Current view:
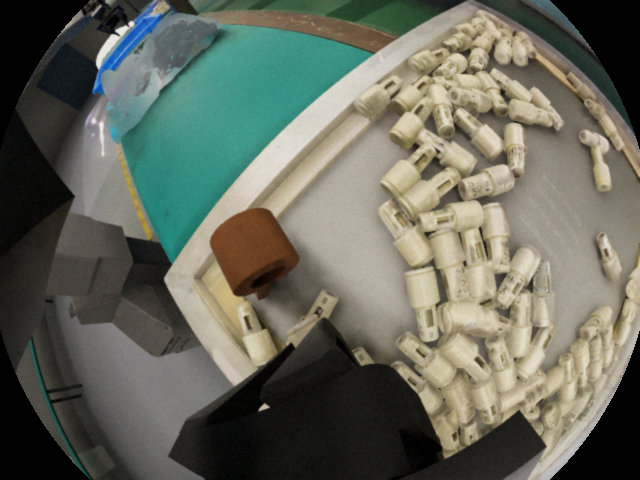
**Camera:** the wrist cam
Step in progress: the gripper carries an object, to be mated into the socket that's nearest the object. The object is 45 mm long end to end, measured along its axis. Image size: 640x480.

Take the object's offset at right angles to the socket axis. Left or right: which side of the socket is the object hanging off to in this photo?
right
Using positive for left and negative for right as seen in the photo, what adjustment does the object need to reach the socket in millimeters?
+2.4 mm
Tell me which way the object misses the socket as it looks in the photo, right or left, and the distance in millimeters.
Right, 2.4 millimeters
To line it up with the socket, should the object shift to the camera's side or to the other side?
the camera's side
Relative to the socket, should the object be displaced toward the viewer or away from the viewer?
Toward the viewer
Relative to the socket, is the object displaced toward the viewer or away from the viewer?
Away from the viewer
